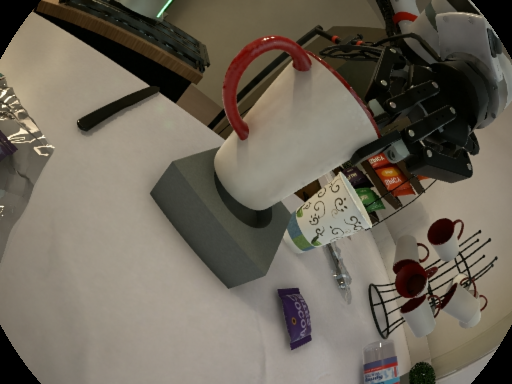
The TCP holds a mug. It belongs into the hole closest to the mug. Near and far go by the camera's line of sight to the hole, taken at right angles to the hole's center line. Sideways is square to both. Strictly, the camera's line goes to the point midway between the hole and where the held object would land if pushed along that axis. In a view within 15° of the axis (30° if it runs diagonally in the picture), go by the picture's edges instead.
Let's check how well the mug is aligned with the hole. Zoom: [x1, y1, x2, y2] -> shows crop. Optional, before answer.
[190, 60, 410, 280]
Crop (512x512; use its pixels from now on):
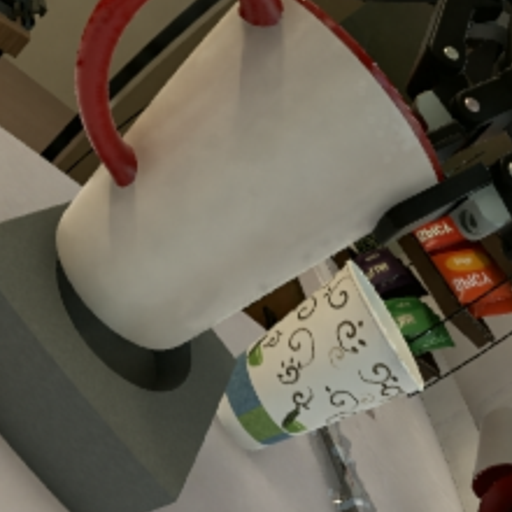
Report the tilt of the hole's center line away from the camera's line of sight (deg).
59
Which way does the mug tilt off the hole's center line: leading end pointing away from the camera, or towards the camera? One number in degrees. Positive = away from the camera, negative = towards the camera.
0
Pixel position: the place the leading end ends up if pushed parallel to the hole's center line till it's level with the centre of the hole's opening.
x=114, y=285
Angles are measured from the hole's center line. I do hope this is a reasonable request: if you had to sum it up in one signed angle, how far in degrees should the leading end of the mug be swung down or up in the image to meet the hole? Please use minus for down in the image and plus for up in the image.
+2°
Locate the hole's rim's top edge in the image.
x=73, y=237
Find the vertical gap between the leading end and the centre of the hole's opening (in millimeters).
6
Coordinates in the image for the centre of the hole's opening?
x=130, y=308
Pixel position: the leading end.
x=125, y=276
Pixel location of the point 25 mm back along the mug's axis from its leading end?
x=171, y=235
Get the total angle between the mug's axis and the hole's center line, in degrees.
2
